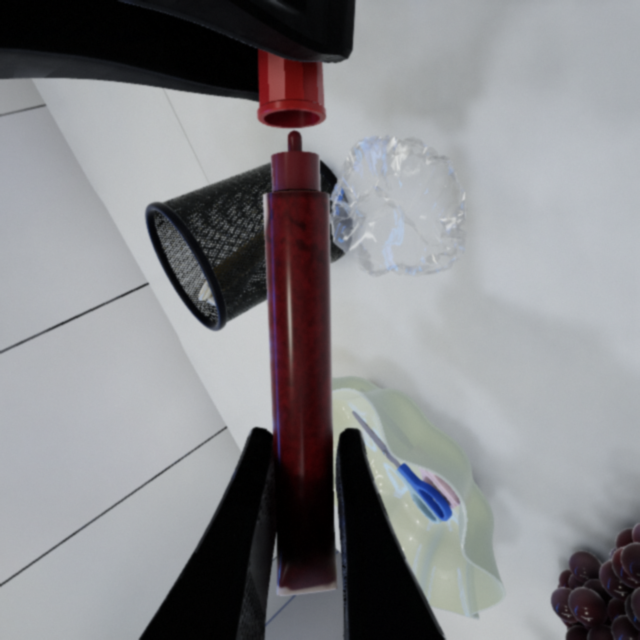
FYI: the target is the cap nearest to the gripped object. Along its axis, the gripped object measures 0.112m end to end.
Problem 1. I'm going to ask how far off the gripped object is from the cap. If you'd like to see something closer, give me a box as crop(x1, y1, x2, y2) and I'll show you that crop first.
crop(160, 40, 410, 290)
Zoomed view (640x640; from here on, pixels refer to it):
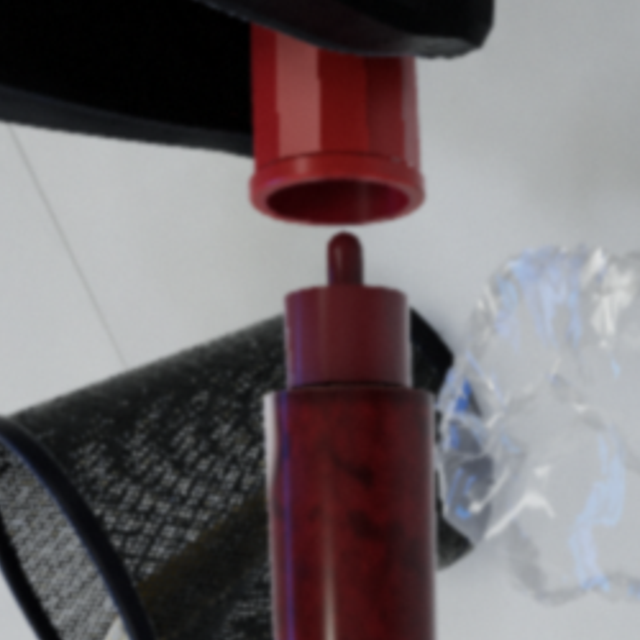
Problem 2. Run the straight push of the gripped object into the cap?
Yes. It's lined up and straight, so slide it straight in.
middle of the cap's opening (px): x=338, y=202
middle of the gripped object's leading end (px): x=344, y=232
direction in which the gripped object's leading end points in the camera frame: [-0.02, -0.99, -0.17]
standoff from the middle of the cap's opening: 2.3 mm
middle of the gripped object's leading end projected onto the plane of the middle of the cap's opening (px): x=343, y=202
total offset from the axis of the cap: 0.4 mm
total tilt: 1°
